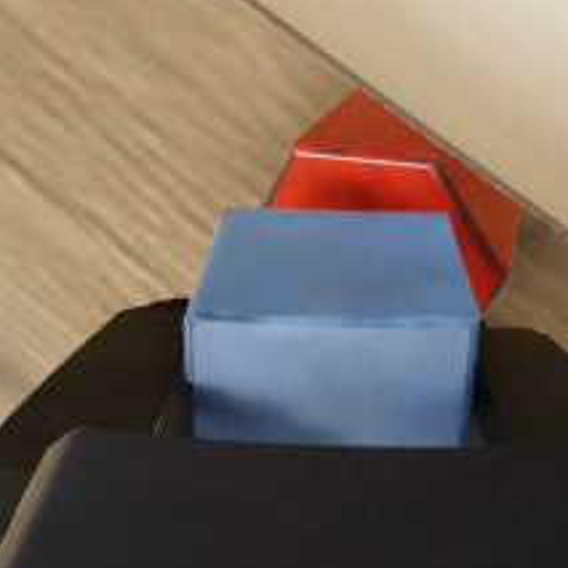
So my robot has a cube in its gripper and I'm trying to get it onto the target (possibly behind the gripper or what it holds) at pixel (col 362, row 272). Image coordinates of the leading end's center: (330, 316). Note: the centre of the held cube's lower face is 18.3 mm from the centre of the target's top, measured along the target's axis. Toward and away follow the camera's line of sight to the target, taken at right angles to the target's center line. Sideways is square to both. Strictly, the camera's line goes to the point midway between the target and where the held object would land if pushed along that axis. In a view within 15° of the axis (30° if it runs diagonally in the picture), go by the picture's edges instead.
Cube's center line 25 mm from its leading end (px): (330, 423)
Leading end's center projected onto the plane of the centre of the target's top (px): (362, 262)
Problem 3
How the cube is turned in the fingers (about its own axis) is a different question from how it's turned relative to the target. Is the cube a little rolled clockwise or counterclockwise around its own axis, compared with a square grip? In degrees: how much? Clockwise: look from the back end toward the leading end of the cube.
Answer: Counterclockwise, 0.4 deg
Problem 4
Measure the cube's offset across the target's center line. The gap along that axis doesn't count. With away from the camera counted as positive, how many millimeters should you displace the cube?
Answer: 2 mm
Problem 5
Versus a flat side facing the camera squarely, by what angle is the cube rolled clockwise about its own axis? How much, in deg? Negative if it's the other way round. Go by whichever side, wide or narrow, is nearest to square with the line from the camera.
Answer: 1.3
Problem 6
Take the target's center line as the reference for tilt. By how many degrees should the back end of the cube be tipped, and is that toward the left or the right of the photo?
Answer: 13.3°, toward the left.
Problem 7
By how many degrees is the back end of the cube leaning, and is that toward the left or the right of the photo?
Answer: 13.3°, toward the right.
